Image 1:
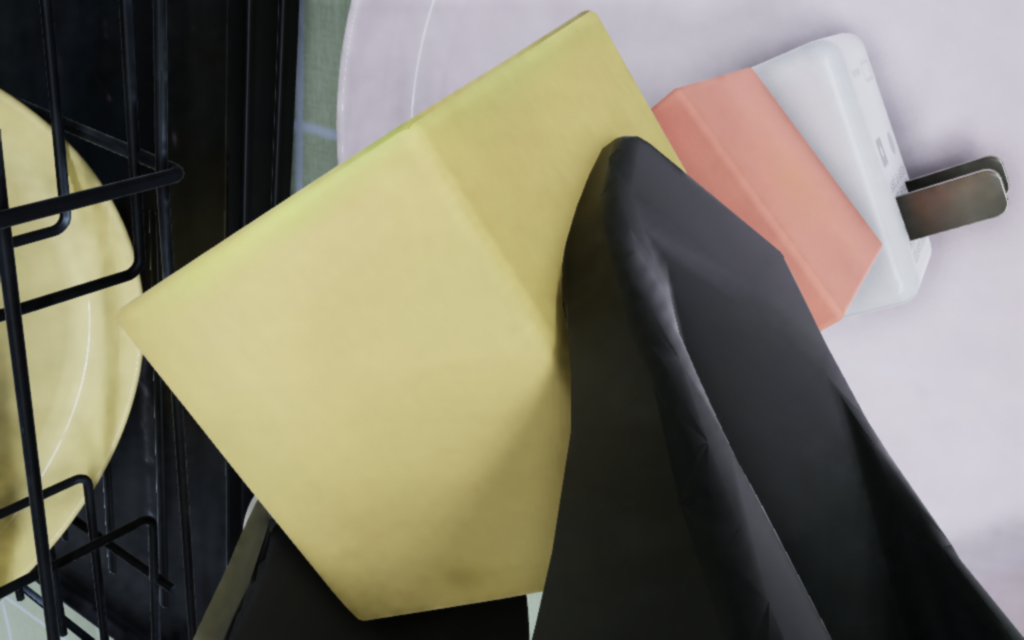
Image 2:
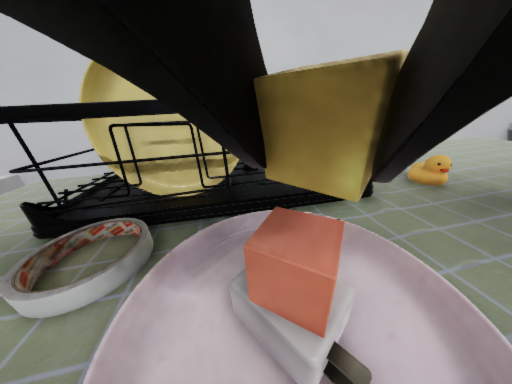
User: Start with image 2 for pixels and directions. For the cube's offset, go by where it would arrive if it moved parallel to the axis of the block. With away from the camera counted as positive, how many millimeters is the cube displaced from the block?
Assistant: 9.4 mm

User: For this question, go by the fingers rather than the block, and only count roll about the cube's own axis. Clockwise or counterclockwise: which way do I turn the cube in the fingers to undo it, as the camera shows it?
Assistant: counterclockwise

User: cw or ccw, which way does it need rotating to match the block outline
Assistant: ccw

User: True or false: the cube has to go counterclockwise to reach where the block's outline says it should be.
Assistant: True.

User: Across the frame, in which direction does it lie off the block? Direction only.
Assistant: right

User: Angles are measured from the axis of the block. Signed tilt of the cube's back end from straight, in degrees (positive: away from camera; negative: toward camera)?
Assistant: -10.9°

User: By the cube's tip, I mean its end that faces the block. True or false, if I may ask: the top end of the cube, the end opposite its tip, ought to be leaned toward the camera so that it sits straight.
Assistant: False

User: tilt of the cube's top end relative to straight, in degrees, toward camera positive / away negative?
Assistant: +10.9°

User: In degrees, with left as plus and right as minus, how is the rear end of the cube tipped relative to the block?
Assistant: +2.7°

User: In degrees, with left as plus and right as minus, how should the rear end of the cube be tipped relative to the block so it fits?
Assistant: -2.7°

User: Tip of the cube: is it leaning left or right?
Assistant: Right.
